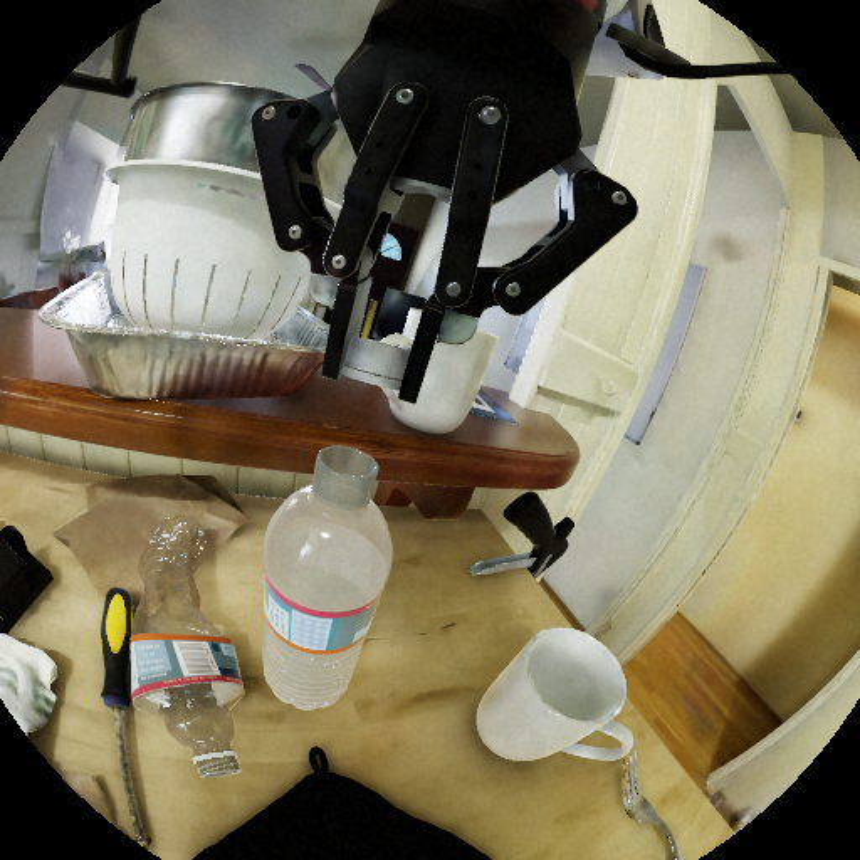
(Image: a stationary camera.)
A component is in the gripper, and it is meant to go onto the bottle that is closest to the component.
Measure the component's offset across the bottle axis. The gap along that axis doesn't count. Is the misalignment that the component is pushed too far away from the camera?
Yes
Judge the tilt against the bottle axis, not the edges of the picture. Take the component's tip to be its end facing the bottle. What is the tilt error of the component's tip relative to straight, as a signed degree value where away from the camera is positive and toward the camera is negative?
-9.8°
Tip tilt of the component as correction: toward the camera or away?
As correction, the tip should be tilted 9.8° away from the camera.
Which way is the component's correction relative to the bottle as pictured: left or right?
Left
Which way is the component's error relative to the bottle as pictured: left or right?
Right
